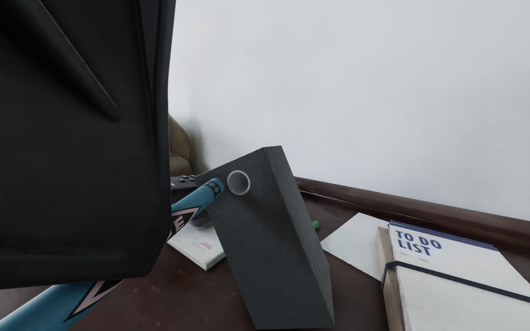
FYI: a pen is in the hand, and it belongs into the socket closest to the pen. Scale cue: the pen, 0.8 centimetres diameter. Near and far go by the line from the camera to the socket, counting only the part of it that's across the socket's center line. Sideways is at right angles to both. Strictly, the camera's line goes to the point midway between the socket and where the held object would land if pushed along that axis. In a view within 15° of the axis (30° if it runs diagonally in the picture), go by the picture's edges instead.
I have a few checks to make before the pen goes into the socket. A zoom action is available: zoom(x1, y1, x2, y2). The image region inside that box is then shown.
zoom(170, 130, 280, 240)
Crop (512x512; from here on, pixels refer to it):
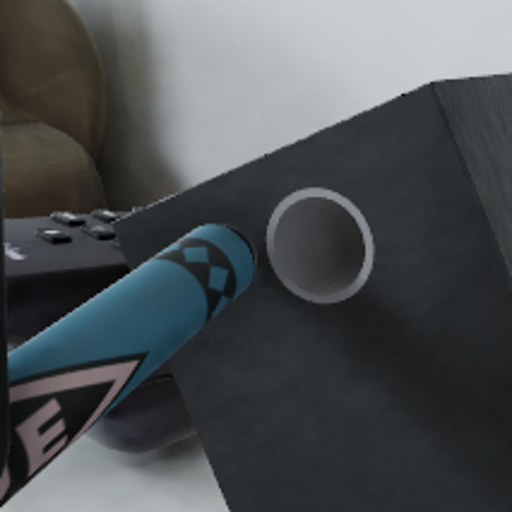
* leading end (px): [233, 249]
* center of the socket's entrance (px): [318, 246]
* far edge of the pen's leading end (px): [210, 260]
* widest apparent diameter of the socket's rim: 101 px
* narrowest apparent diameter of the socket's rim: 88 px
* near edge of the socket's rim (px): [360, 227]
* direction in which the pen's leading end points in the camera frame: [0.26, -0.30, 0.92]
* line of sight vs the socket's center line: 29.9°
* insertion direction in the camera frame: [0.30, -0.14, 0.94]
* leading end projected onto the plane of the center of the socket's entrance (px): [253, 241]
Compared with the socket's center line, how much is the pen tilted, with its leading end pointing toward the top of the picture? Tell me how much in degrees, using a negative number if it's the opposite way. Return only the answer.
9.3
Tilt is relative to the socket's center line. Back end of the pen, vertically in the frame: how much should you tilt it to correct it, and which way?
9.3°, up
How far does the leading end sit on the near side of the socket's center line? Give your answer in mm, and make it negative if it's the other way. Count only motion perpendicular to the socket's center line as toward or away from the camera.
-7
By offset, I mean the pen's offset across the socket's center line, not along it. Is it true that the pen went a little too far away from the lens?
Yes
